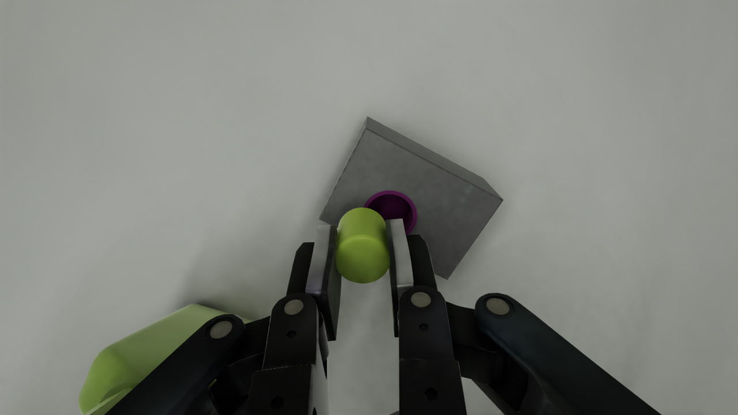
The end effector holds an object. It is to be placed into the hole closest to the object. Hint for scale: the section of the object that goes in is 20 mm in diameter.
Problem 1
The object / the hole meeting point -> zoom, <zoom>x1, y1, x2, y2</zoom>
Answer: <zoom>310, 100, 500, 290</zoom>
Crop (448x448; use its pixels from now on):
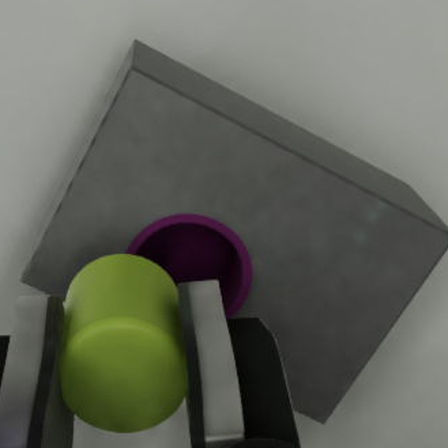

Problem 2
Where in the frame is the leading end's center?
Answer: (123,306)

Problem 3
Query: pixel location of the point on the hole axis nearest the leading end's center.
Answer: (191,319)

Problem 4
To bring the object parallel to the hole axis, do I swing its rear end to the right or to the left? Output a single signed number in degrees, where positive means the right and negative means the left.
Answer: 0

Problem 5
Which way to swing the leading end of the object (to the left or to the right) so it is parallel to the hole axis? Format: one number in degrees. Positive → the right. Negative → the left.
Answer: 0

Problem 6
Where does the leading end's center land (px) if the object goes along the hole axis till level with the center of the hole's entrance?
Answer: (126,262)

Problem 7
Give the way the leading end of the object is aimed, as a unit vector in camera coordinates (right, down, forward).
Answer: [0.01, -0.38, 0.92]

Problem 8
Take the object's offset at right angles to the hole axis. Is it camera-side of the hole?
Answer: Yes.

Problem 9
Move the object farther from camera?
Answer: Yes

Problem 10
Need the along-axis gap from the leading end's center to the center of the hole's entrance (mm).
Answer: 19.9 mm

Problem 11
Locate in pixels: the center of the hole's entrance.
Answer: (187,274)

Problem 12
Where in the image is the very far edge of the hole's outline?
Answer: (186,325)

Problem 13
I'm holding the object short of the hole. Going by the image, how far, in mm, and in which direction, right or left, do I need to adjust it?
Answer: 11.6 mm, right

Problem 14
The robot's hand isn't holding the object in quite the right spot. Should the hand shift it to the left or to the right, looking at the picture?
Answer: It should shift it to the right.

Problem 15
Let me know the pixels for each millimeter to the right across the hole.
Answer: 5.2

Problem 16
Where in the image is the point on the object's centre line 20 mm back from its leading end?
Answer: (119,364)

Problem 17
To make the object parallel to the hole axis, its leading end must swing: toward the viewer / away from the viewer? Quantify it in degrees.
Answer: Away, 1°

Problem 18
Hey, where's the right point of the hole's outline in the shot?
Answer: (243,274)
